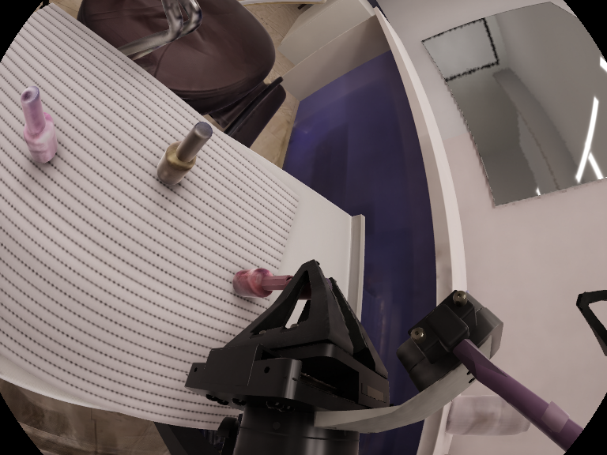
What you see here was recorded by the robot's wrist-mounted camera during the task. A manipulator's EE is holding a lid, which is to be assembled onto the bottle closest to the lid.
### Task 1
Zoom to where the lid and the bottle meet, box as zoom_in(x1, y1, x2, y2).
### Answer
zoom_in(240, 250, 340, 350)
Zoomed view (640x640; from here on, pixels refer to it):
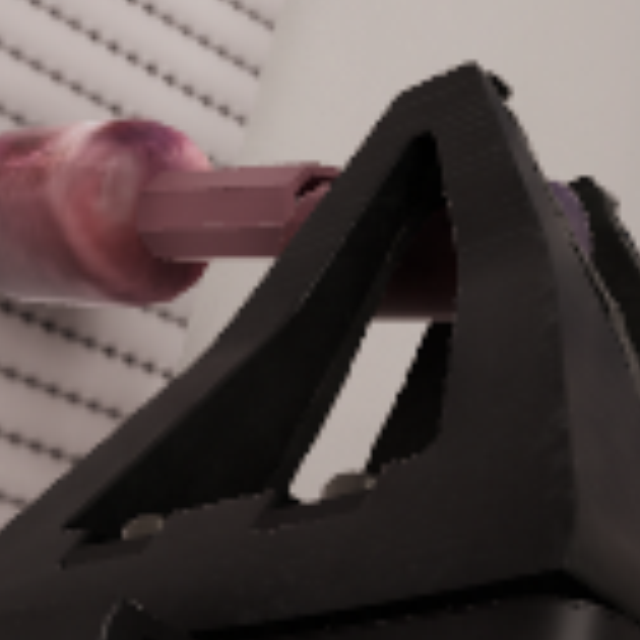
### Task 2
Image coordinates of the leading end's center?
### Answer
[326, 253]
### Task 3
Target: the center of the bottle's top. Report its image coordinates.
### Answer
[321, 211]
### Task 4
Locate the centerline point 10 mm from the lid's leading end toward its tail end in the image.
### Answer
[387, 252]
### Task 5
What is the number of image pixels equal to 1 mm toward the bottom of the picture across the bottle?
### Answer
8.2
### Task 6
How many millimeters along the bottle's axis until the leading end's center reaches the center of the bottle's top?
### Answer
4.3 mm
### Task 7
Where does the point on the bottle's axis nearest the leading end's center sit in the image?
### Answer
[346, 210]
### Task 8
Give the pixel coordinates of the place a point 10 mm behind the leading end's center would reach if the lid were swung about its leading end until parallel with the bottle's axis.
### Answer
[387, 252]
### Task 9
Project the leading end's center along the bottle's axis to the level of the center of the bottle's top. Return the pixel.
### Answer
[301, 253]
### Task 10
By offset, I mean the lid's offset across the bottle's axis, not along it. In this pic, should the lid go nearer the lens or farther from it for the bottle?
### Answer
Farther
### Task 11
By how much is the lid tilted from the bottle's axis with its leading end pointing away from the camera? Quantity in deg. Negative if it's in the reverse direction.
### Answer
-1
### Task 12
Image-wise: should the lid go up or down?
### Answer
Up
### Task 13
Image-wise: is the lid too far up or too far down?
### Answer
Too far down
